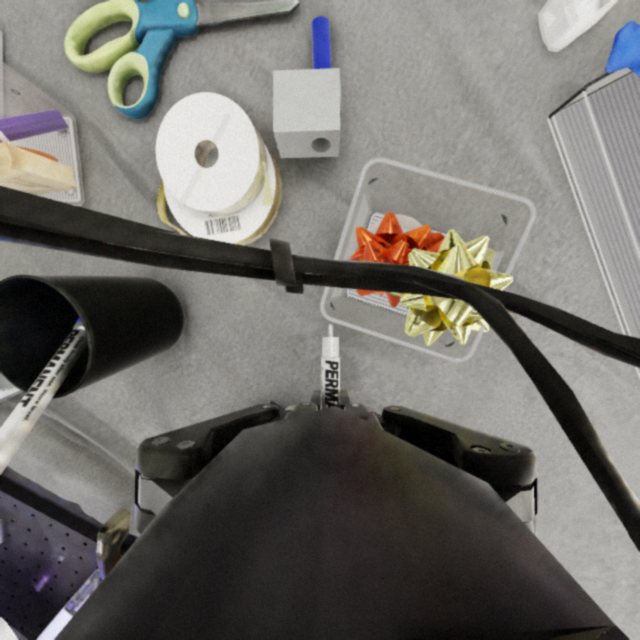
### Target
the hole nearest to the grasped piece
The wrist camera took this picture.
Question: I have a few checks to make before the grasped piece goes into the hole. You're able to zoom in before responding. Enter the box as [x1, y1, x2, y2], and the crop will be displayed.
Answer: [160, 130, 500, 470]
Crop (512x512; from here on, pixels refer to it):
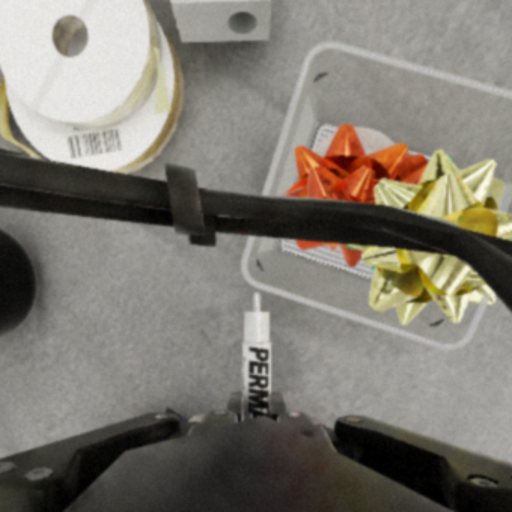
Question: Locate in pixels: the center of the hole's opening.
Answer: (242, 23)
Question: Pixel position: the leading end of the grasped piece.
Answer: (257, 292)
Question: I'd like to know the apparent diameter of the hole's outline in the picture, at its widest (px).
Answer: 29
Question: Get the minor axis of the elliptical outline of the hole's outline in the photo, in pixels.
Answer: 22
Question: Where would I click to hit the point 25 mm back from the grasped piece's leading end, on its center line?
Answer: (256, 348)
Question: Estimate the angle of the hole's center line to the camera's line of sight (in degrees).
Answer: 51.6
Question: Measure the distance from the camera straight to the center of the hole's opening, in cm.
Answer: 22.5 cm
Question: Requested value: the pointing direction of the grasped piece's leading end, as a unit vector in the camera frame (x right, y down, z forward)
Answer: [0.01, -1.00, 0.08]
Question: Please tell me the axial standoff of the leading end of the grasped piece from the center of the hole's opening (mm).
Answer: 129
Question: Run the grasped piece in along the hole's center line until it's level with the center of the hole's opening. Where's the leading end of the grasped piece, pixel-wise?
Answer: (254, 18)
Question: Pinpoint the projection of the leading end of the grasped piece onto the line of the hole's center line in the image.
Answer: (244, 292)
